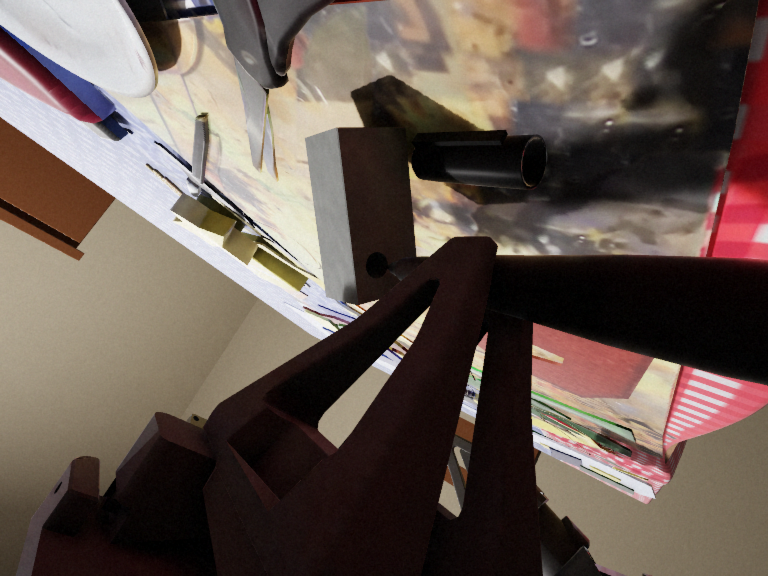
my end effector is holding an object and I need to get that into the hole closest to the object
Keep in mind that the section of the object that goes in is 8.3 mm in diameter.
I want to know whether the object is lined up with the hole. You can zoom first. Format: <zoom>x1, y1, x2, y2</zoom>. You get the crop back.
<zoom>350, 230, 450, 330</zoom>
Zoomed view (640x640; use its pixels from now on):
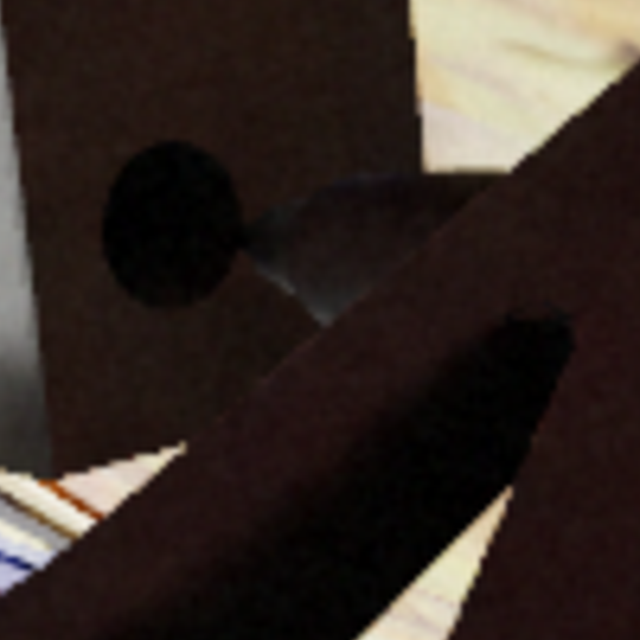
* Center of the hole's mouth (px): (172, 226)
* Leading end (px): (241, 236)
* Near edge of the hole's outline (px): (102, 217)
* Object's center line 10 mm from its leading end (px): (337, 250)
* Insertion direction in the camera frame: [-0.59, -0.11, 0.80]
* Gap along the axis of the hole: 2.3 mm
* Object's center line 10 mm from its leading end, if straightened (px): (357, 251)
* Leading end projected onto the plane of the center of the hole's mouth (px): (216, 233)
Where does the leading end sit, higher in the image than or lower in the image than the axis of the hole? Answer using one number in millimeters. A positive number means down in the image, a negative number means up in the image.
+0.1
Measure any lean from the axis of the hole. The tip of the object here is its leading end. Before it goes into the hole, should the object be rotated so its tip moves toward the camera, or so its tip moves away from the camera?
It should be rotated so its tip moves toward the camera.
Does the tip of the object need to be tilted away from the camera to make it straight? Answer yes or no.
no
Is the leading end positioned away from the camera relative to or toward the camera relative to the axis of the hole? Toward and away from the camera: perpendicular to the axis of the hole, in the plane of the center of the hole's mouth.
Away
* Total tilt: 7°
